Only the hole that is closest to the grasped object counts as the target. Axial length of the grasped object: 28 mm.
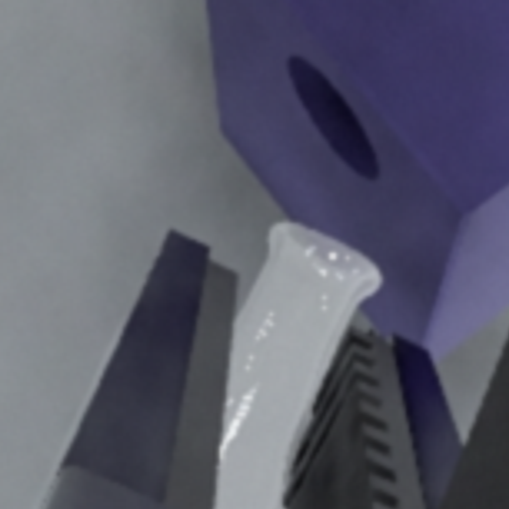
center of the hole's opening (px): x=332, y=118
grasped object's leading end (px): x=329, y=249
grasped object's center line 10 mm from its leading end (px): x=275, y=356
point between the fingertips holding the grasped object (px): x=267, y=359
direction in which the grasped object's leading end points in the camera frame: [0.42, -0.83, 0.37]
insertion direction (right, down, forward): [0.78, -0.54, 0.32]
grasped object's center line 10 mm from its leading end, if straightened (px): x=232, y=319
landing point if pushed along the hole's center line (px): x=372, y=218
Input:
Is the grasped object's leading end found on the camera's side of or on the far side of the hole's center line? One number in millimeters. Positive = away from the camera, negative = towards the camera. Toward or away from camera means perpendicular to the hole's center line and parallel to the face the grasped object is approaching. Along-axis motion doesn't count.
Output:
8
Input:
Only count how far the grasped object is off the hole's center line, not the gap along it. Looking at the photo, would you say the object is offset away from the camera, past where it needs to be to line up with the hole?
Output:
Yes
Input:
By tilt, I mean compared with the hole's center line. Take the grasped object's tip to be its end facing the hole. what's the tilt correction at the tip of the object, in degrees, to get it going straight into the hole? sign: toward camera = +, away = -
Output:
+5°
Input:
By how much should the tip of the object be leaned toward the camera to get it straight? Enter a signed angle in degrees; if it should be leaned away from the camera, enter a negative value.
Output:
5°
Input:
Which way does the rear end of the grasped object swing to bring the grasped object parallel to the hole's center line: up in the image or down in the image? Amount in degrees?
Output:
27° up
